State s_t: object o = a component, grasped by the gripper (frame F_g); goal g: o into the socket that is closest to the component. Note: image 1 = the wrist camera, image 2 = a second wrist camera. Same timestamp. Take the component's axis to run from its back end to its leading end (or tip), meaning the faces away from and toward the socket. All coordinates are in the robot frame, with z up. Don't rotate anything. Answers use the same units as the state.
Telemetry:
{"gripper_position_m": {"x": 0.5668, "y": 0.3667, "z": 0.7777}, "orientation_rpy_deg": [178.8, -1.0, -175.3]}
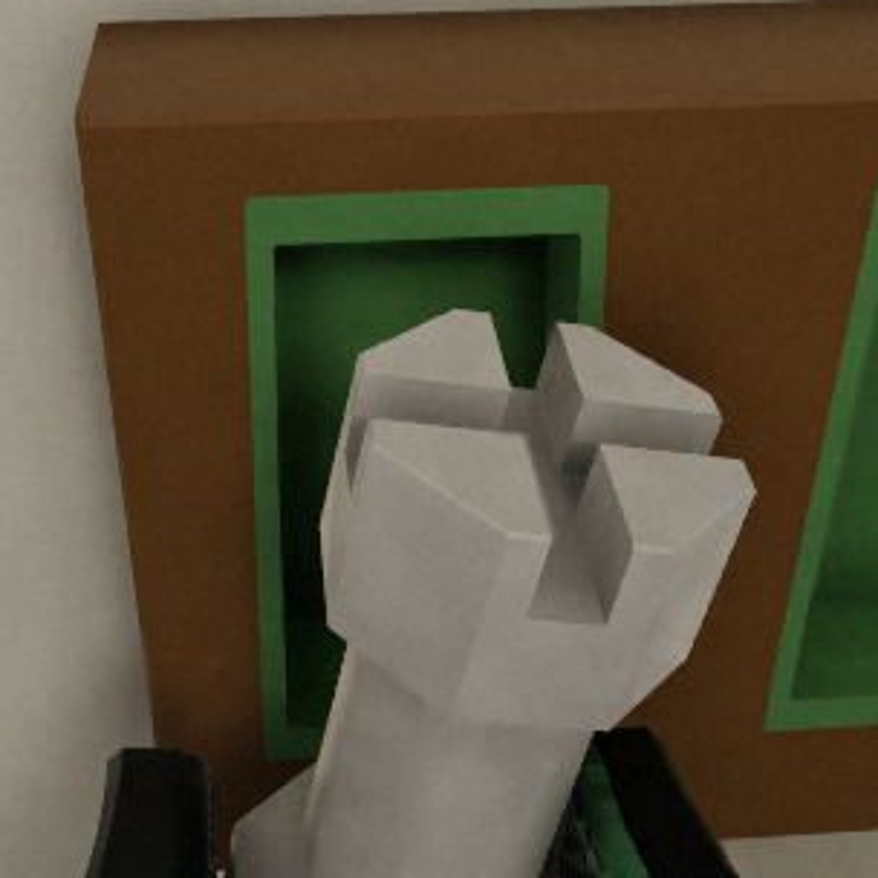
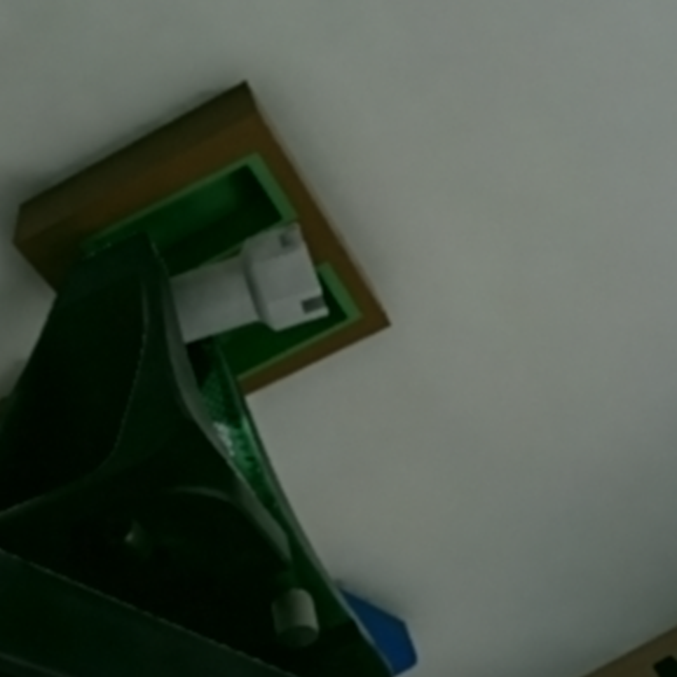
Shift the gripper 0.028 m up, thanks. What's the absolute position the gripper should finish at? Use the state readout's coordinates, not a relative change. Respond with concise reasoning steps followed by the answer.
Now at {"x": 0.5668, "y": 0.3667, "z": 0.7777}
Move by {"x": 0.0000, "y": 0.0000, "z": 0.0280}
x: 0.5668 + 0.0000 = 0.5668
y: 0.3667 + 0.0000 = 0.3667
z: 0.7777 + 0.0280 = 0.8057
Final answer: {"x": 0.5668, "y": 0.3667, "z": 0.8057}
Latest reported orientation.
[178.8, -1.0, -175.3]
